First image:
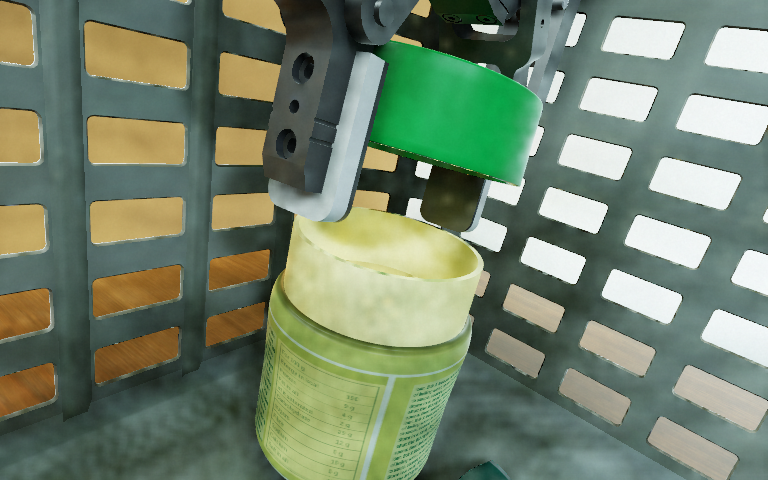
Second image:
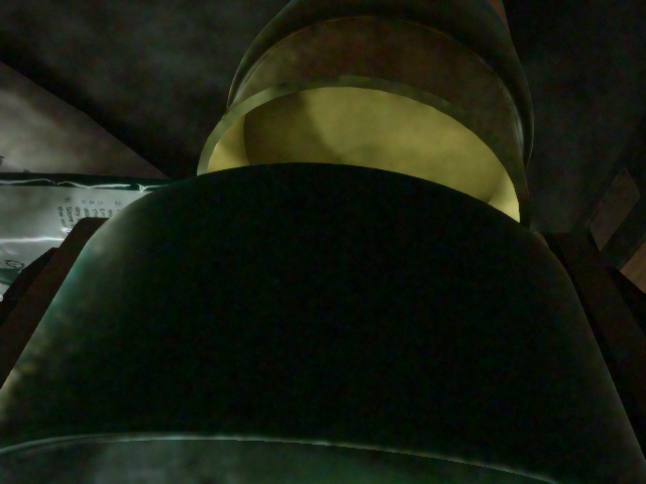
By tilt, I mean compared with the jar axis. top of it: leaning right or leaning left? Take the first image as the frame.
right
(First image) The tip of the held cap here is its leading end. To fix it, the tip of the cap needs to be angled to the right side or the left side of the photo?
It needs to be angled to the right side.
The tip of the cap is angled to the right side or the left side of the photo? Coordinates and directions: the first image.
It is angled to the left side.
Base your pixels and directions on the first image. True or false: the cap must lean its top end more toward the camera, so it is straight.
True
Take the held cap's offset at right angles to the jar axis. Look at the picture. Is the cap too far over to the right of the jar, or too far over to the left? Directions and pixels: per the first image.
left
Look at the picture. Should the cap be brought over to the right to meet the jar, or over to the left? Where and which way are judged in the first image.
right
